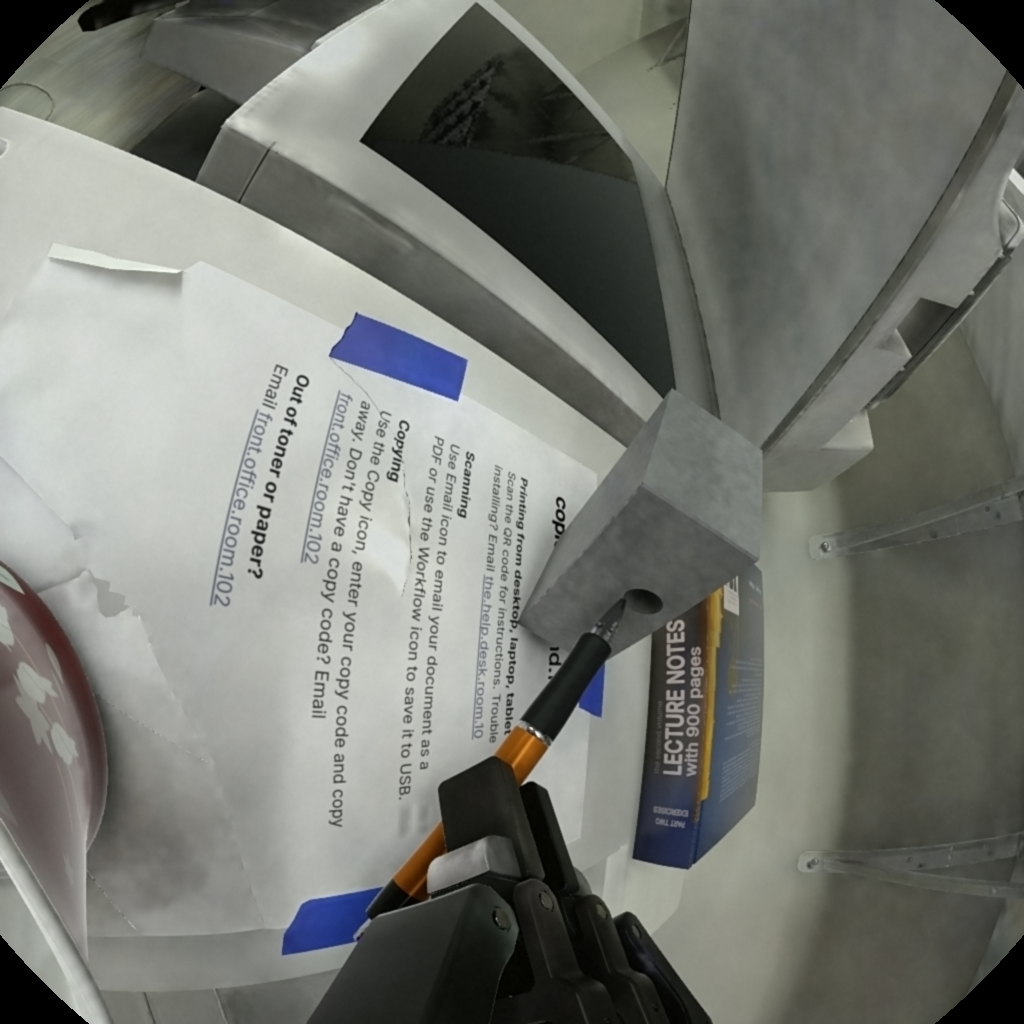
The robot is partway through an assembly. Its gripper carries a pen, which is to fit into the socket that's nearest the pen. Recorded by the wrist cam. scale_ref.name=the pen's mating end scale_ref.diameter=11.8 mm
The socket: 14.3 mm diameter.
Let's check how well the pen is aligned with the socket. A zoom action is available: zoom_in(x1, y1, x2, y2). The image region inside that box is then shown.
zoom_in(540, 540, 710, 710)
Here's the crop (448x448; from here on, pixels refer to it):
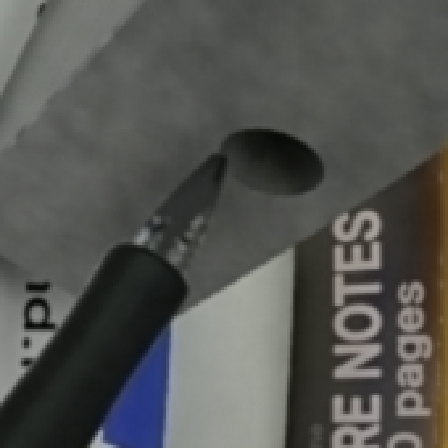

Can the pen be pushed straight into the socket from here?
No. Tilt the pen's back end 12 degrees right and 6 degrees towards the camera, pivoting on its leading end. Shift the pen 6.5 mm right. Then guide it straight in.

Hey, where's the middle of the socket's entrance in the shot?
[271, 163]

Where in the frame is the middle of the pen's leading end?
[220, 159]

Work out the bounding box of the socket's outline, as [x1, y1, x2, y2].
[219, 128, 323, 196]

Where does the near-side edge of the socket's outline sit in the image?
[282, 132]

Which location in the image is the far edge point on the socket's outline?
[261, 192]

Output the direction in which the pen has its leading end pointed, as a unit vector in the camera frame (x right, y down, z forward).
[0.58, -0.66, 0.48]

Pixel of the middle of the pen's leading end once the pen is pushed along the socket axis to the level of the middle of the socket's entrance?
[225, 145]

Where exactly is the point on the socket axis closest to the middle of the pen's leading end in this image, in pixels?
[267, 177]
